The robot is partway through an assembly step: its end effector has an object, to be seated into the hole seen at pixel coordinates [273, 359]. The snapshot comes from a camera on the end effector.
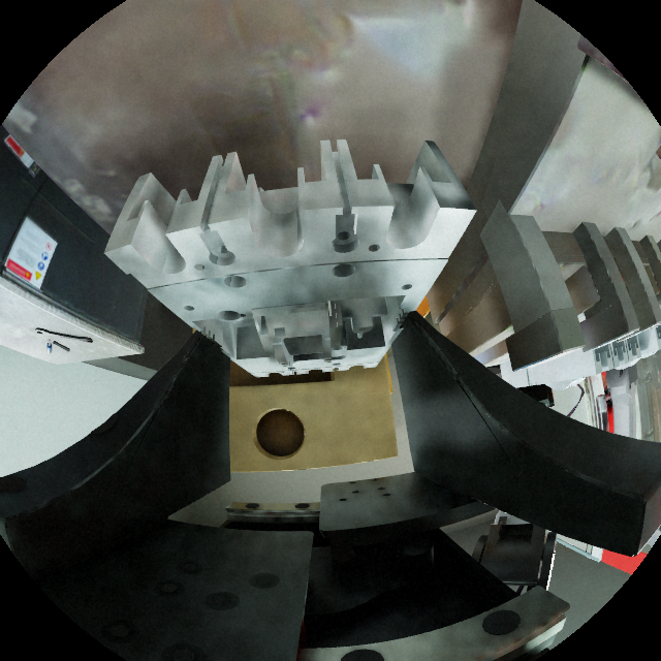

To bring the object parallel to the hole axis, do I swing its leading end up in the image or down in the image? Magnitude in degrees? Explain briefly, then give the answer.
Leading end at [313, 348]
50 mm back along its center line: [306, 317]
If it were straight, that would be at [320, 319]
The difference has a component of 1.4 px up in the image
At about 2.05 px/mm, that's 1.4 / 2.05 = 0.7 mm
Its rear end leans asin(0.7 / 50) = 1° that way, so its leading end points down in the image
Final answer: Up, 1°
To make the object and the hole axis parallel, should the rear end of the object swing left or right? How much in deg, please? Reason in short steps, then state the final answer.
Leading end at [313, 348]
50 mm back along its center line: [306, 317]
If it were straight, that would be at [320, 319]
The difference has a component of 13.2 px left
At about 2.2 px/mm, that's 13.2 / 2.2 = 6.0 mm
Its rear end leans asin(6.0 / 50) = 7° that way, so its leading end points right
Final answer: Right, 7°
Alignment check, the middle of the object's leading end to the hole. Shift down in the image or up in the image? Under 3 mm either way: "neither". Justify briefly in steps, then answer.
Leading end at [313, 348], hole at [273, 359]
Gap along the axis ≈ 5.9 mm
Pushed straight in, it lands at [313, 351]
Its miss has a component of 9.8 px up in the image
Scale that way ≈ 1.5 px/mm
Offset = 9.8 / 1.5 = 6.5 mm
Final answer: Down
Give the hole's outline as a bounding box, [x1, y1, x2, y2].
[216, 332, 334, 387]
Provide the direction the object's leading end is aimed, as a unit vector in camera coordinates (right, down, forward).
[0.00, 0.35, 0.94]
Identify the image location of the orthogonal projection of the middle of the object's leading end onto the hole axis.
[272, 357]
